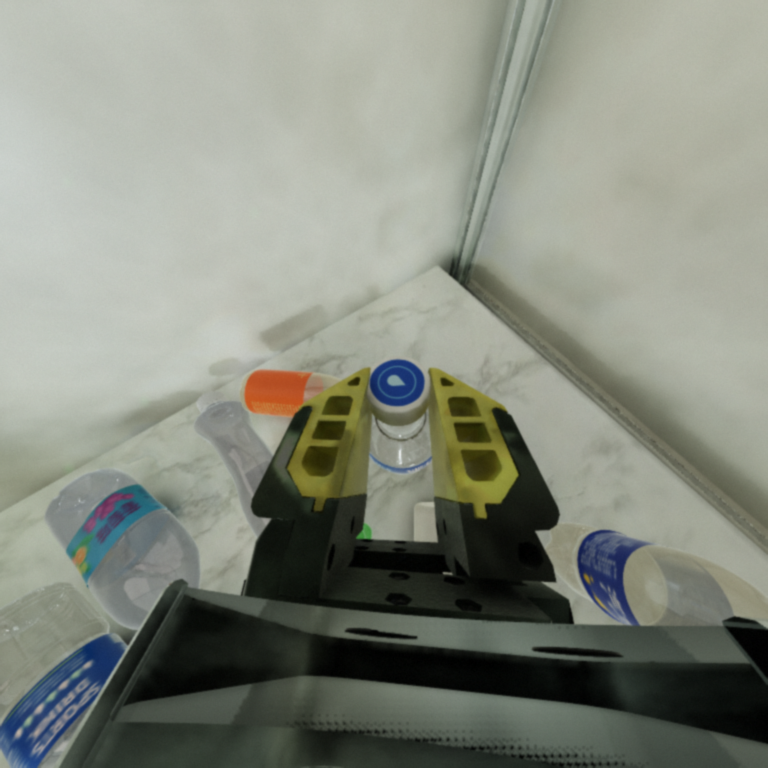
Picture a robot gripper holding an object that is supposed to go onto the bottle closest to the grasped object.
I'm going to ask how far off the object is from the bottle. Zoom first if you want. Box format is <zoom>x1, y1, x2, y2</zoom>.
<zoom>330, 350, 440, 460</zoom>
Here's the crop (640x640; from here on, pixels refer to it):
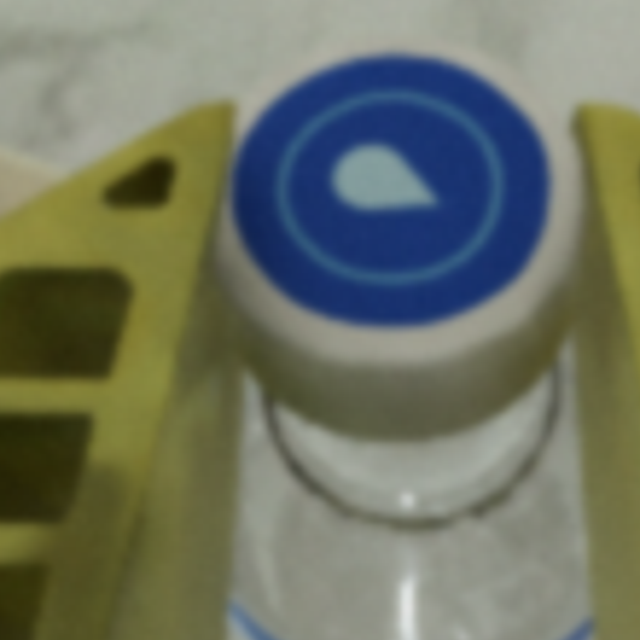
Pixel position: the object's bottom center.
(396, 274)
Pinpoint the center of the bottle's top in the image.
(406, 337)
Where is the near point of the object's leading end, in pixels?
(410, 444)
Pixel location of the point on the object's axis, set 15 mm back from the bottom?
(389, 185)
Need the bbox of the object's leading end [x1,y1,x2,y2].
[220, 125, 577, 445]
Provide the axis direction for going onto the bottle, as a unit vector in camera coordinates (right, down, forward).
[0.09, 0.39, 0.92]
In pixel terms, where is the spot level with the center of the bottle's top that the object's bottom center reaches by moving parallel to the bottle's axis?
(399, 310)
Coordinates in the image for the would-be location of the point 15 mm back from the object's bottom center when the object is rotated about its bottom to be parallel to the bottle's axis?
(390, 208)
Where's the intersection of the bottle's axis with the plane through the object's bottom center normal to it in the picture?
(403, 303)
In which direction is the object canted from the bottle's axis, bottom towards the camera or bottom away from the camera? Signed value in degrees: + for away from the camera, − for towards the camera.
-7.8
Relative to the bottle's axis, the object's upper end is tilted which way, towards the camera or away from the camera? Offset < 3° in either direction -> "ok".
Away
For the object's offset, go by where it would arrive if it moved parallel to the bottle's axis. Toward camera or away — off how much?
3 mm away from the camera.
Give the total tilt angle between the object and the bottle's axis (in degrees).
7.8°
